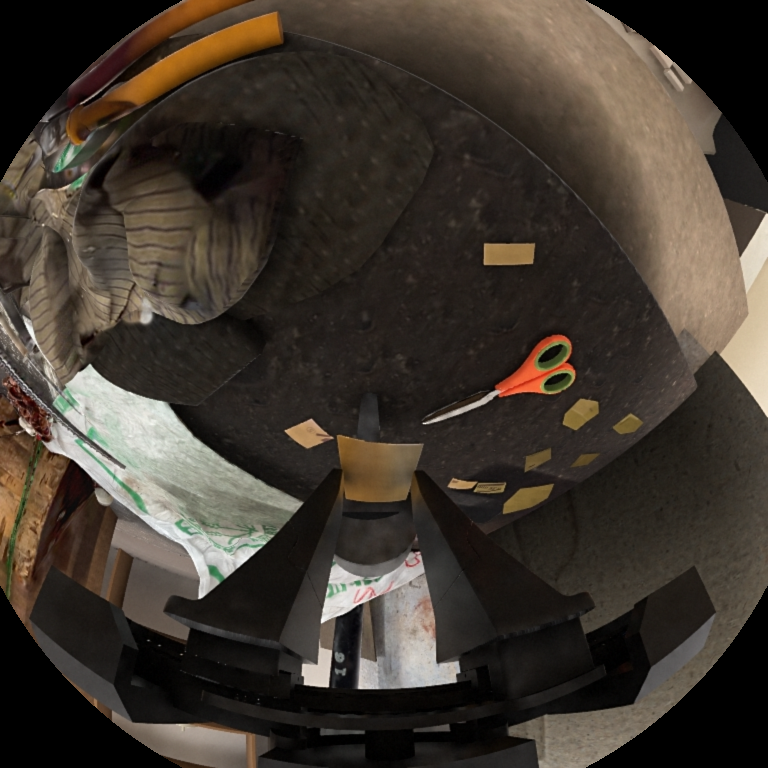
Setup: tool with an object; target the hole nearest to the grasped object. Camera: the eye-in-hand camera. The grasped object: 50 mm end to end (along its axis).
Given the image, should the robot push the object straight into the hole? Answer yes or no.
No. Move the object 5 mm left and 4 mm closer to the camera. Then slide it straight in.
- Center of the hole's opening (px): [367, 515]
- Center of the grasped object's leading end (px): [376, 501]
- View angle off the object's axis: 24°
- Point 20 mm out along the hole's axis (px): [365, 499]
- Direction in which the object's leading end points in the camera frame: [-0.01, 0.73, 0.69]
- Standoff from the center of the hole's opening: 9 mm
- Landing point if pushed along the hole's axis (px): [376, 508]
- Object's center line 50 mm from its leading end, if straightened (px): [374, 437]
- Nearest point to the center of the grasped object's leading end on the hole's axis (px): [366, 508]
